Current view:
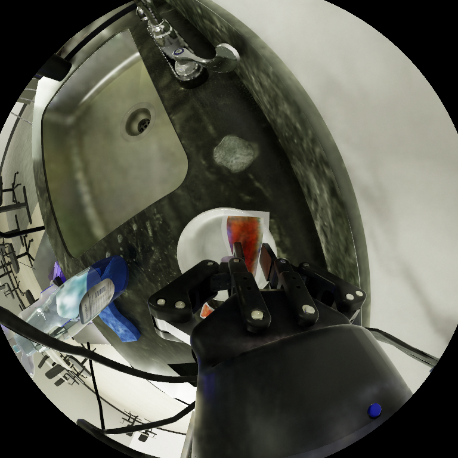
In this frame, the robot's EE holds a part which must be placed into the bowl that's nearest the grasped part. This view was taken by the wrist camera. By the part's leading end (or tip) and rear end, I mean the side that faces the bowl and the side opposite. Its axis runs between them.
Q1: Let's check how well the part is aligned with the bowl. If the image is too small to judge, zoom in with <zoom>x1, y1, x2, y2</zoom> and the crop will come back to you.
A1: <zoom>140, 90, 390, 340</zoom>
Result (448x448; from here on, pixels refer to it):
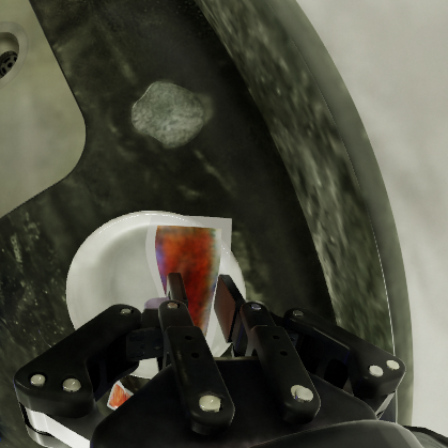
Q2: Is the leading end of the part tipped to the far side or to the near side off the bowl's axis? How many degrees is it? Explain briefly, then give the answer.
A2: Leading end at (180, 295)
10 mm back along its center line: (182, 302)
If it were straight, that would be at (180, 302)
The difference has a component of 0.6 px to the far side
At about 1.69 px/mm, that's 0.6 / 1.69 = 0.4 mm
Its rear end leans asin(0.4 / 10) = 2° that way, so its leading end points to the near side
Final answer: Near side, 2°
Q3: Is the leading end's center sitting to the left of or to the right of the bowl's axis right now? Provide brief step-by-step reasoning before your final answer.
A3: Leading end at (180, 295), bowl at (153, 304)
Gap along the axis ≈ 14.5 mm
Pushed straight in, it lands at (181, 287)
Its miss has a component of 24.4 px right
Scale that way ≈ 1.59 px/mm
Offset = 24.4 / 1.59 = 15.3 mm
Final answer: Right
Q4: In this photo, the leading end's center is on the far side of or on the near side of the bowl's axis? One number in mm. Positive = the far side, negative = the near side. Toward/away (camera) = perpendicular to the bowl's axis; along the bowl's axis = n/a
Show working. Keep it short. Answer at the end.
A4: Leading end at (180, 295), bowl at (153, 304)
Gap along the axis ≈ 14.5 mm
Pushed straight in, it lands at (181, 287)
Its miss has a component of 21.5 px to the near side
Scale that way ≈ 1.48 px/mm
Offset = 21.5 / 1.48 = 14.5 mm
Final answer: -14.5
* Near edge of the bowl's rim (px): (167, 215)
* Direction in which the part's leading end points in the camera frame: [-0.03, -0.26, 0.96]
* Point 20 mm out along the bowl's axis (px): (149, 317)
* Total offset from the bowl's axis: 21.1 mm
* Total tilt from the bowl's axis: 7°
